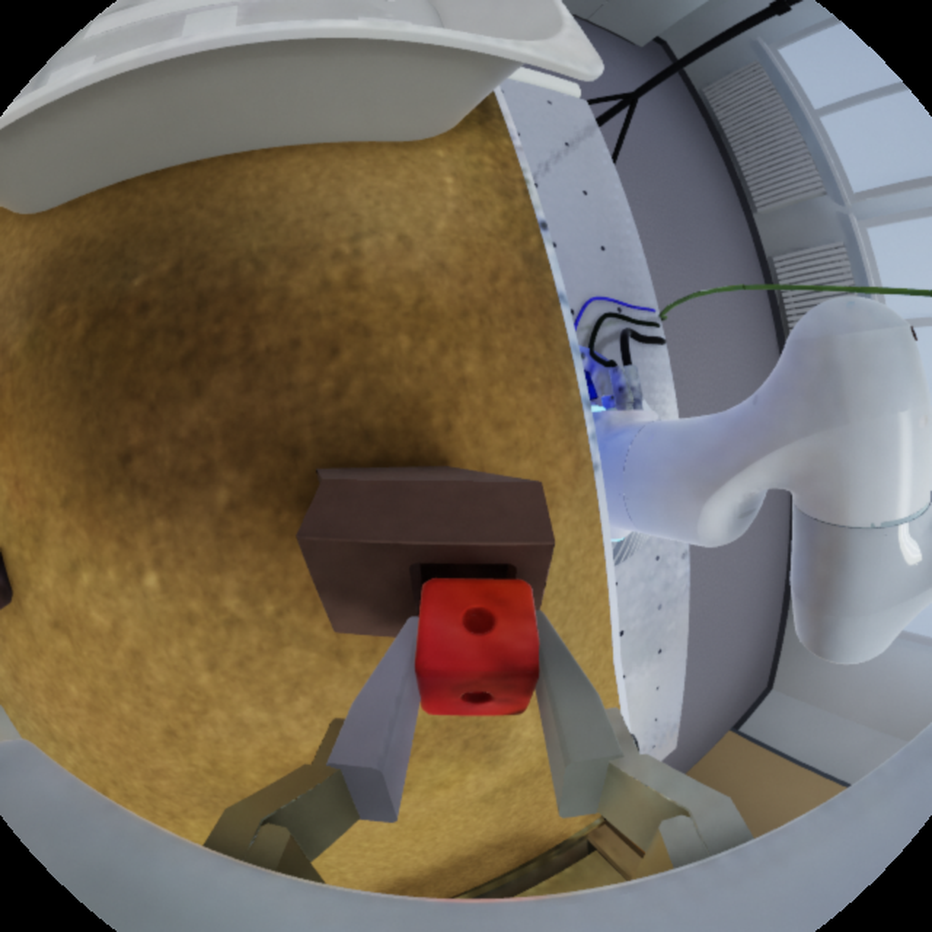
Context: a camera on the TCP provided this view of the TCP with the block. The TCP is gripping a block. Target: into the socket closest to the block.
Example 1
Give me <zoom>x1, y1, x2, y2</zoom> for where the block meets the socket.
<zoom>360, 510, 600, 750</zoom>
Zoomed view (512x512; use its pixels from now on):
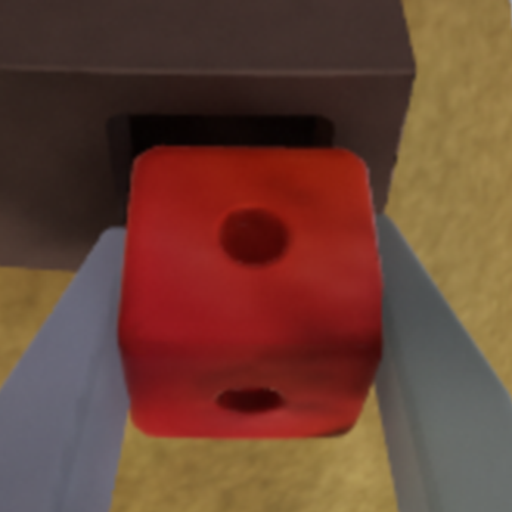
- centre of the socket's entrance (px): (220, 185)
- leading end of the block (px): (246, 208)
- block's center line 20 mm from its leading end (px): (247, 316)
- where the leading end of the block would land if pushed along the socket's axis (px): (245, 184)
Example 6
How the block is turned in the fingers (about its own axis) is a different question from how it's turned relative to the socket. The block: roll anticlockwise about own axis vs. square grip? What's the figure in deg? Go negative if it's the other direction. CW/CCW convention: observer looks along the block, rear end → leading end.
-5
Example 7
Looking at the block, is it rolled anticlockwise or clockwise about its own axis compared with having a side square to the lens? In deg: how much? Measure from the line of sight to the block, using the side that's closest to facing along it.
3 deg clockwise
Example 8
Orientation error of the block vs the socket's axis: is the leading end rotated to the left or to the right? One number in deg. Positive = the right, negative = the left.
-1
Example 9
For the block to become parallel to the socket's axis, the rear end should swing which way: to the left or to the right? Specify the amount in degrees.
1 deg left
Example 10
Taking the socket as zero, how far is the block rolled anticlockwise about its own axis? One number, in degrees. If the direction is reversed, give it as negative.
-1
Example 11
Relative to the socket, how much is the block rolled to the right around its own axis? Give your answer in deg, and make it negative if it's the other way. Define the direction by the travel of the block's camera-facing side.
1
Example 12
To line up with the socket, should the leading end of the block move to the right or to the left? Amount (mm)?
4.1 mm left
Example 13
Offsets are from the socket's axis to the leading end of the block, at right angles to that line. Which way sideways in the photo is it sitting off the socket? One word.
right
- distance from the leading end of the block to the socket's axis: 4.2 mm
